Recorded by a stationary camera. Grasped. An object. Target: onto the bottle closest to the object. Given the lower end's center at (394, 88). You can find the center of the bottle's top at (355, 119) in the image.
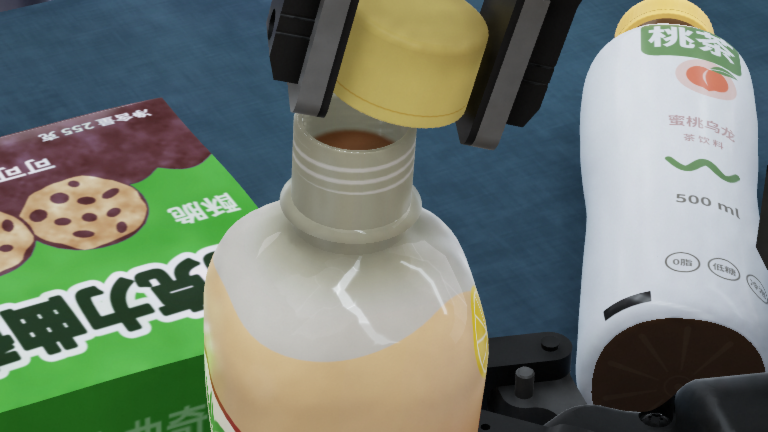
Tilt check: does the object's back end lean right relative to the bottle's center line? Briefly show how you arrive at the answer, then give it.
Lower end at (394, 88)
10 mm back along its center line: (407, 46)
If it were straight, that would be at (396, 46)
The difference has a component of 10.6 px right
At about 4.91 px/mm, that's 10.6 / 4.91 = 2.2 mm
Its back end leans asin(2.2 / 10) = 13° that way, so its lower end points left
Answer: Yes

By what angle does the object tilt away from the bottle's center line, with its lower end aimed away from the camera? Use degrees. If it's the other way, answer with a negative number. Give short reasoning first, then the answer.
If it were straight, the object would be seen about 58° from end-on
It's seen about 62° from end-on
Its back end leans 62 - 58 = 4° away from the camera, so its lower end points toward the camera
Answer: -4

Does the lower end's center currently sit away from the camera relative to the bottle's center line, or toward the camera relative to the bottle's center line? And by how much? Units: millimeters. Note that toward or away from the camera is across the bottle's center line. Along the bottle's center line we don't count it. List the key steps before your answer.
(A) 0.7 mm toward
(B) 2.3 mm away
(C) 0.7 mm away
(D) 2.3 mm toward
Lower end at (394, 88), bottle at (355, 119)
Gap along the axis ≈ 8.5 mm
Pushed straight on, it lands at (392, 123)
Its miss has a component of 1.7 px toward the camera
Scale that way ≈ 2.59 px/mm
Offset = 1.7 / 2.59 = 0.7 mm
Answer: A
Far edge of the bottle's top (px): (357, 86)
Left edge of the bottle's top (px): (293, 115)
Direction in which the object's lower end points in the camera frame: [-0.26, 0.82, 0.51]
